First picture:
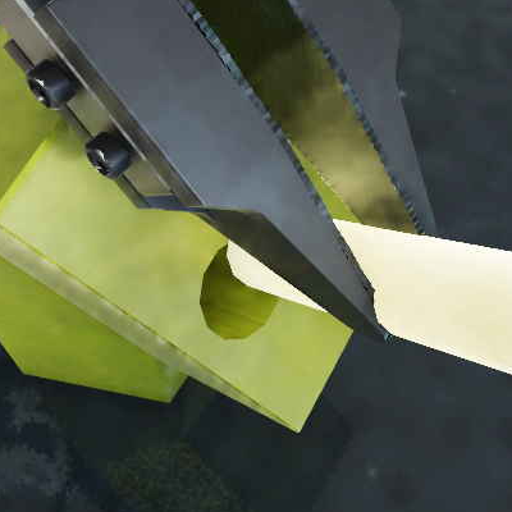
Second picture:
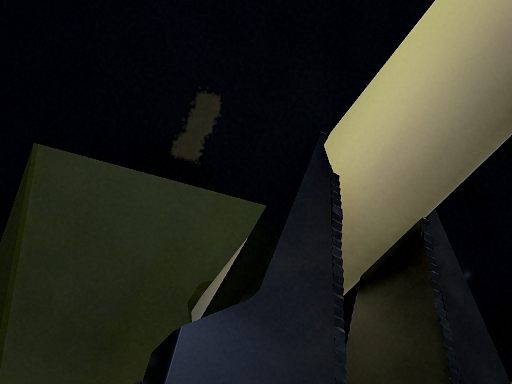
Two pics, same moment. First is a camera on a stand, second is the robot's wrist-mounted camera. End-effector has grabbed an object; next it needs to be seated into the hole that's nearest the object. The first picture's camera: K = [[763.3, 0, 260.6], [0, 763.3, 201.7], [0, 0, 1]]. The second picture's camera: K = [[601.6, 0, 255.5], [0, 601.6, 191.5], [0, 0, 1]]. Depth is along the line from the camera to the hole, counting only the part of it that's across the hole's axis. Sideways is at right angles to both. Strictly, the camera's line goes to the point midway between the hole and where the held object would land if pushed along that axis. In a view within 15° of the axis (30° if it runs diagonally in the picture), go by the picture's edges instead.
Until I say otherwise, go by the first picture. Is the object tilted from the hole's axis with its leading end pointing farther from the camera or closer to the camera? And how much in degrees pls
farther, 5°
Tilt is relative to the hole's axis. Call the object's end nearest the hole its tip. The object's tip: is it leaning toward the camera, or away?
away
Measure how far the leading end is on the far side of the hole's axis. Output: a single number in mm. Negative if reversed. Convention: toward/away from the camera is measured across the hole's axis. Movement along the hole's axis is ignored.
-5.3
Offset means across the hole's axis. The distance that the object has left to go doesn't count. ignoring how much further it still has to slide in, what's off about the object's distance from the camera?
it's too close
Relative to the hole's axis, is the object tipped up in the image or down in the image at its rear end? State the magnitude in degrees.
0°
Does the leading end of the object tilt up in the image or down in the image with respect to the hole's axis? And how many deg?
0°
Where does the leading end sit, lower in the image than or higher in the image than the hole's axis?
higher
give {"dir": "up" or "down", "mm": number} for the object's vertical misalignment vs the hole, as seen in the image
{"dir": "up", "mm": 7.9}
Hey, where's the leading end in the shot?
(260, 246)
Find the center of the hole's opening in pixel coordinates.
(242, 288)
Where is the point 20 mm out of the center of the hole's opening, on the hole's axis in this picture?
(321, 315)
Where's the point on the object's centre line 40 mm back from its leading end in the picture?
(443, 293)
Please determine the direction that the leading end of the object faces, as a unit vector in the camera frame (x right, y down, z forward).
[-0.59, -0.11, 0.80]
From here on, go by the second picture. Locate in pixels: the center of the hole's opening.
(242, 324)
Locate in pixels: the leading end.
(234, 330)
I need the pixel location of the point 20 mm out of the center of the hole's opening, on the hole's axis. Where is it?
(302, 241)
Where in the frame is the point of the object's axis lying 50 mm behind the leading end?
(478, 62)
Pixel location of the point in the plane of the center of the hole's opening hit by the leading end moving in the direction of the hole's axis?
(214, 358)
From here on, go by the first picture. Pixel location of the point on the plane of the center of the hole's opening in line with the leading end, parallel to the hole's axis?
(234, 239)
